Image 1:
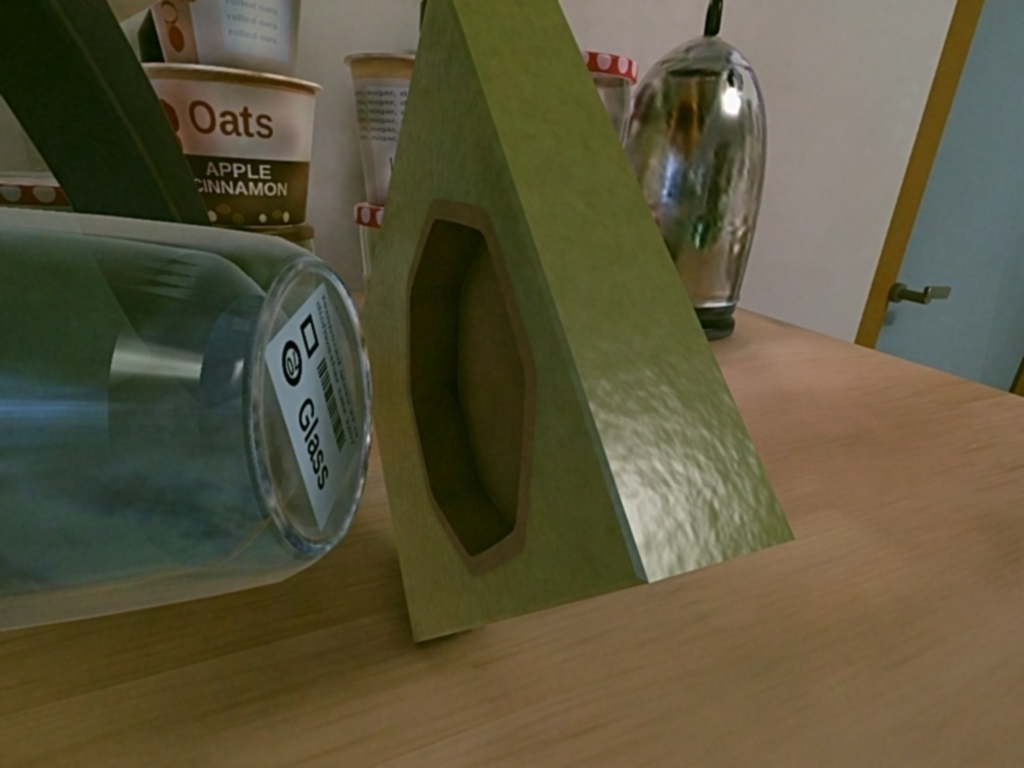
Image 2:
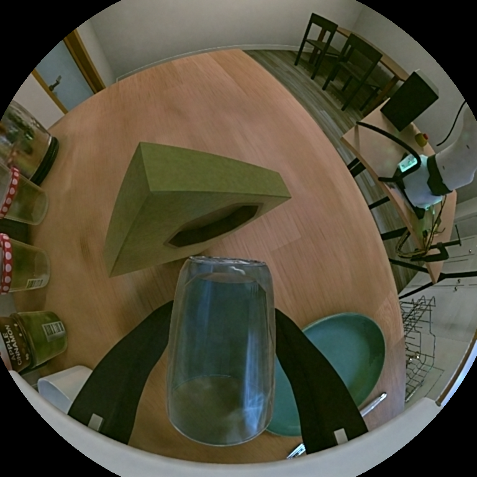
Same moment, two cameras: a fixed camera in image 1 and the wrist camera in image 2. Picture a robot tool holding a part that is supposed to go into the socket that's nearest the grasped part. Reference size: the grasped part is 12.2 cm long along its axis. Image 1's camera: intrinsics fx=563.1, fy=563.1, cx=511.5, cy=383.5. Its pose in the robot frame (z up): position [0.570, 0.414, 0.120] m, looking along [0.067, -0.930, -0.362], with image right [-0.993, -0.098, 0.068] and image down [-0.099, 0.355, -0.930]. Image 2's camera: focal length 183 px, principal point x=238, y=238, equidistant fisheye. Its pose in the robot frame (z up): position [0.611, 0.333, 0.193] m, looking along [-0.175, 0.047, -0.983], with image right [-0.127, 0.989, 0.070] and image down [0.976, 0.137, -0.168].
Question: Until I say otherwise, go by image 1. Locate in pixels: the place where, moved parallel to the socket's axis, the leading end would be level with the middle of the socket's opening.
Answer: x=451, y=389
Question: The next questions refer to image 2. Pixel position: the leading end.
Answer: x=227, y=259
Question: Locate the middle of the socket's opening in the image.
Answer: x=214, y=227
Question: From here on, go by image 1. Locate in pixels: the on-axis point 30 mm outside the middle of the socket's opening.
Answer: x=268, y=406
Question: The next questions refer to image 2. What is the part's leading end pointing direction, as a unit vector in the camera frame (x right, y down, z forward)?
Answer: [0.07, -1.00, 0.05]
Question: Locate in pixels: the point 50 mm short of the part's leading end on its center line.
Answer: x=222, y=334
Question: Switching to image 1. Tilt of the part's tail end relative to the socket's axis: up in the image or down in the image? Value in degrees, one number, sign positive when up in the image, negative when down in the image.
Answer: 3
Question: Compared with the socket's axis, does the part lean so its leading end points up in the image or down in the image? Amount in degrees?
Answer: down, 3 degrees
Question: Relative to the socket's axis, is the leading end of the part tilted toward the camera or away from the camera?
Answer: toward
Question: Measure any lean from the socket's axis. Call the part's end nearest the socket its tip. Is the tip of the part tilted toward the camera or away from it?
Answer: toward
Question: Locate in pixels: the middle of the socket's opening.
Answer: x=452, y=387
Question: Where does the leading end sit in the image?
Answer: x=331, y=402
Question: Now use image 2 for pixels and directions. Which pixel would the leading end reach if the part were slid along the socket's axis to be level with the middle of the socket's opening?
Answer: x=214, y=228
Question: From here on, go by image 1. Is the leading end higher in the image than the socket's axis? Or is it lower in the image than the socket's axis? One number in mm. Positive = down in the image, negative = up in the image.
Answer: 0
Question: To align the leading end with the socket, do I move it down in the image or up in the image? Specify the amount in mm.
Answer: 0 mm
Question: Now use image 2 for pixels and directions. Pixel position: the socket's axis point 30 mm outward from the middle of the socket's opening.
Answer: x=233, y=273
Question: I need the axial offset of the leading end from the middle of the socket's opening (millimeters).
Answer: 21 mm
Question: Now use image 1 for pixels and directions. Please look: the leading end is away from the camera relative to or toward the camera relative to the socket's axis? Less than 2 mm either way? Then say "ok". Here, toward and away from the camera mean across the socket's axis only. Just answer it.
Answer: ok
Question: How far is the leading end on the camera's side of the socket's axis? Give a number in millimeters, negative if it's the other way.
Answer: -1
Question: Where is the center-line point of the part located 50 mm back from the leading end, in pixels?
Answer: x=37, y=414
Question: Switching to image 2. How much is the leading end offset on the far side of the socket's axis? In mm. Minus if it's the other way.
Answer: 1
